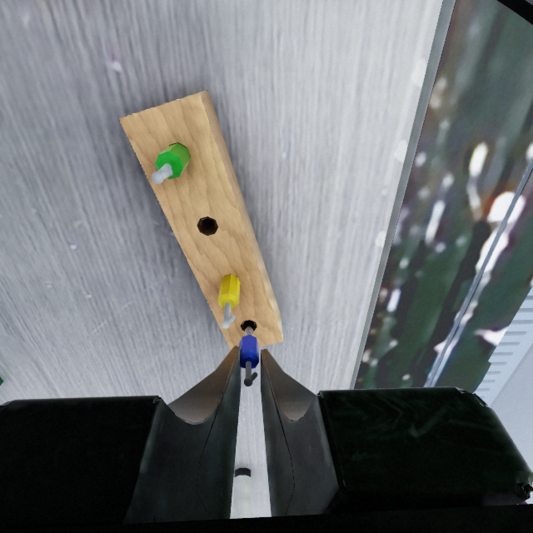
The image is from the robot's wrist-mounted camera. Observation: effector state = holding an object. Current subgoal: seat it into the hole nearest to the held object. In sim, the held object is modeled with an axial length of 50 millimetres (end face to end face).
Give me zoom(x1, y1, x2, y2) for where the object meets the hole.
zoom(220, 290, 320, 390)
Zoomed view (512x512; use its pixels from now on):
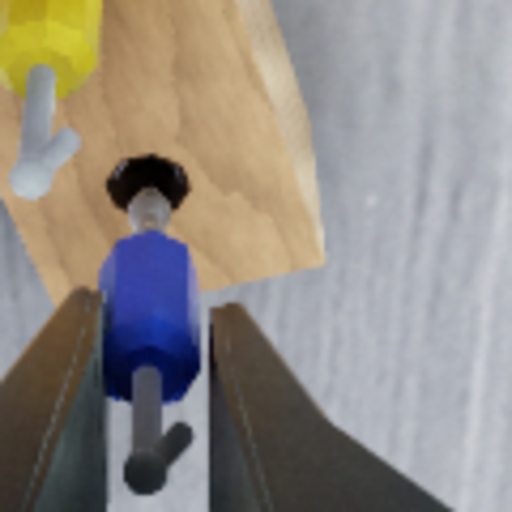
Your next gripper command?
Swing the object's tail end 17° farther from the camera, pivoting on its leading end. Then slide it straight in.
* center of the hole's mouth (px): (148, 186)
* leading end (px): (150, 192)
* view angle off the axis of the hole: 44°
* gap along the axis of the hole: 1.0 mm
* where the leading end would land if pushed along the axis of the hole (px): (150, 186)
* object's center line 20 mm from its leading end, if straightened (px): (148, 335)
